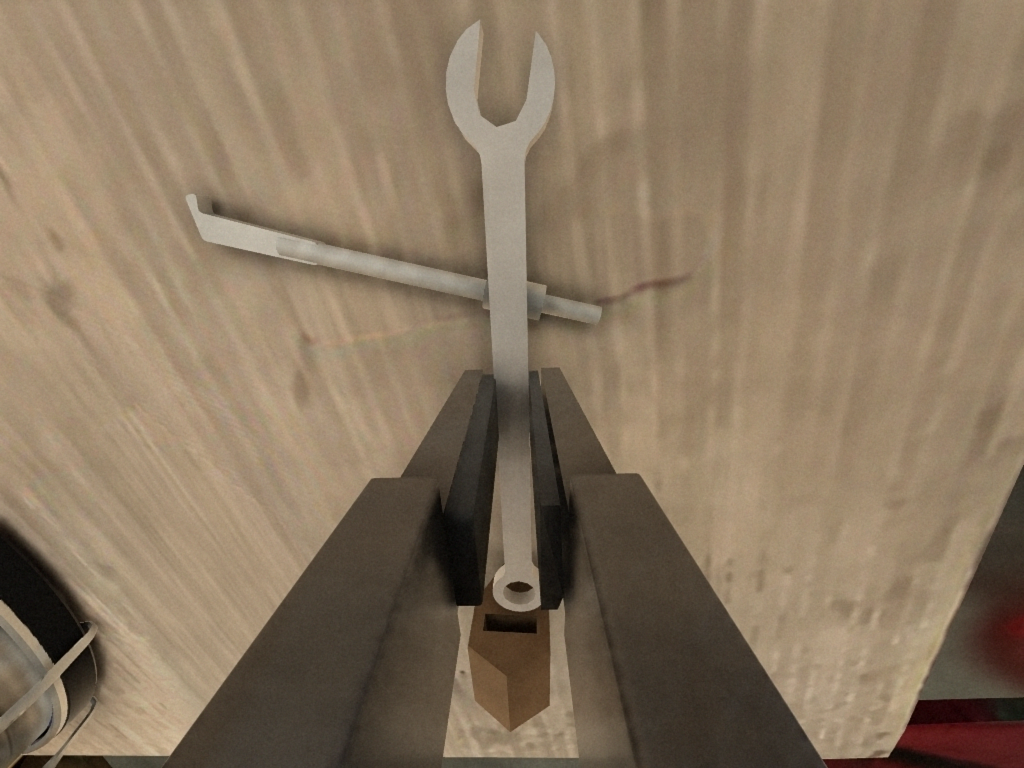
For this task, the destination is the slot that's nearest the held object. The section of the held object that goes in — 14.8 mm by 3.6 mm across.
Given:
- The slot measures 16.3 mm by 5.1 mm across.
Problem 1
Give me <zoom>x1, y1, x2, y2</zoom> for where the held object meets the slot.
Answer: <zoom>390, 450, 630, 690</zoom>
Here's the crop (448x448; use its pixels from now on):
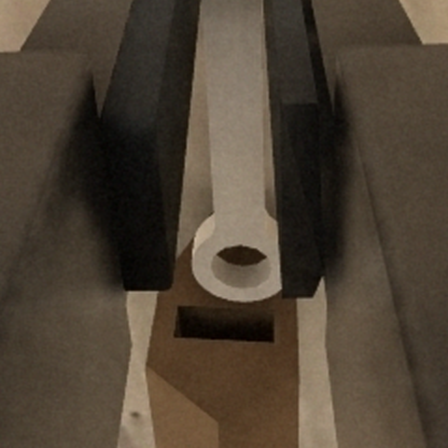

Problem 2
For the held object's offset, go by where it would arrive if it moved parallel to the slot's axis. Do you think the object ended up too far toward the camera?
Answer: Yes

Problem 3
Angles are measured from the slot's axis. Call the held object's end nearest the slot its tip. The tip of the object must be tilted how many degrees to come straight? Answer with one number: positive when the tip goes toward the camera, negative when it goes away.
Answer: -2°

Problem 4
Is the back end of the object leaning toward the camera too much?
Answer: No

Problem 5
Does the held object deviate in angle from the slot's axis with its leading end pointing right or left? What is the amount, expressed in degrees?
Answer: 0°
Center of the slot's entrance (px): (224, 323)
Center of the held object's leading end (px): (243, 290)
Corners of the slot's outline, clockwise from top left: (177, 305), (274, 310), (274, 342), (173, 337)
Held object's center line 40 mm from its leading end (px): (233, 80)
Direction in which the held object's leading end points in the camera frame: [0.04, 0.93, 0.36]
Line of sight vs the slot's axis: 32°

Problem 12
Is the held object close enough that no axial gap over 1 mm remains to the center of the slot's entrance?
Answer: No
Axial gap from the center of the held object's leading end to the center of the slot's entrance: 11 mm
